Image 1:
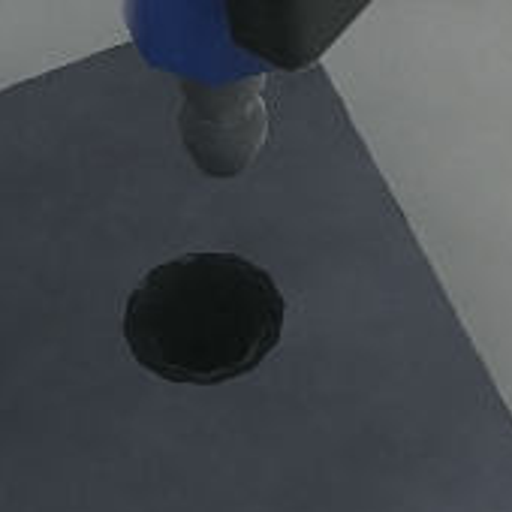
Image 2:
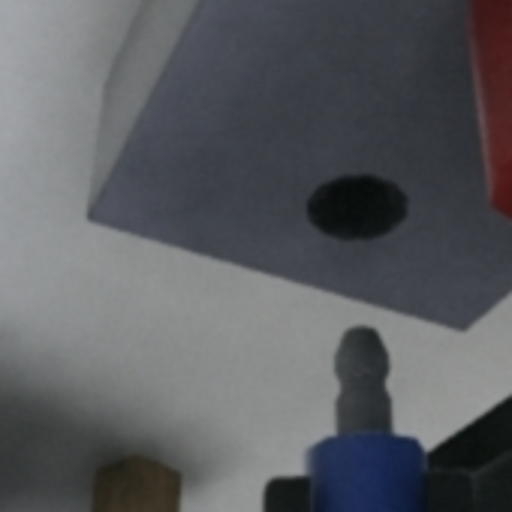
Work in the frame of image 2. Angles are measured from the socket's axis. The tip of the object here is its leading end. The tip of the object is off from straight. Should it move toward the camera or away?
away

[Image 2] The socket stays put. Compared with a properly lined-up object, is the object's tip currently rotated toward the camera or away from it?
The tip is rotated 8.3° toward the camera.

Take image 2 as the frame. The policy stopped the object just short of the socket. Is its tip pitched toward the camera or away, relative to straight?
Its tip is pitched toward the camera.

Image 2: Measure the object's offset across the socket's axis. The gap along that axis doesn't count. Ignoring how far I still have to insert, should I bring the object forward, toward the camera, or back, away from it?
I should bring it forward.
